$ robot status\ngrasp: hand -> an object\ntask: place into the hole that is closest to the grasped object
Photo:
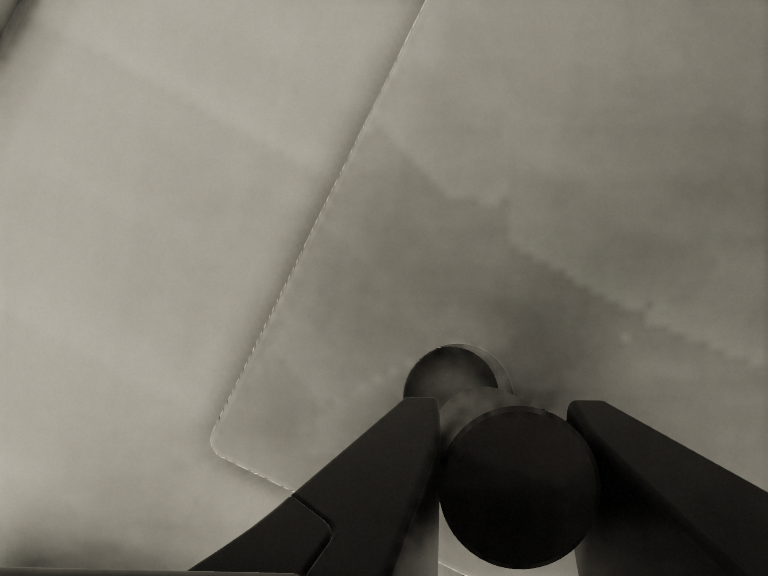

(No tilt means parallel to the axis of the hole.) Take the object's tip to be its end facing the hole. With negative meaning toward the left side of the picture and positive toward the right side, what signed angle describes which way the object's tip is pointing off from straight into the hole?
+3.8°
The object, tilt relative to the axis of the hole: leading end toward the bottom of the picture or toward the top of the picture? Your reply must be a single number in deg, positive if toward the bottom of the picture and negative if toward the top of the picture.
-1.0
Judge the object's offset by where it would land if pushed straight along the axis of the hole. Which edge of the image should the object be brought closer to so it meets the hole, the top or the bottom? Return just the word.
top
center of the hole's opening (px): (458, 399)
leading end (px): (484, 439)
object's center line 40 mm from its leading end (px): (510, 475)
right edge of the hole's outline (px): (513, 399)
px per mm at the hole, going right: 6.5
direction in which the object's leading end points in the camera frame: [0.04, 0.07, 1.00]
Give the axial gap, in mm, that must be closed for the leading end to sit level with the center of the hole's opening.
Hard to tell from nearly end-on: about 0 to 13 mm. A look from the side would settle it.
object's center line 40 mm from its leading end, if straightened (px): (535, 468)
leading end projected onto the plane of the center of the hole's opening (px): (483, 438)
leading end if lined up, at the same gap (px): (459, 399)
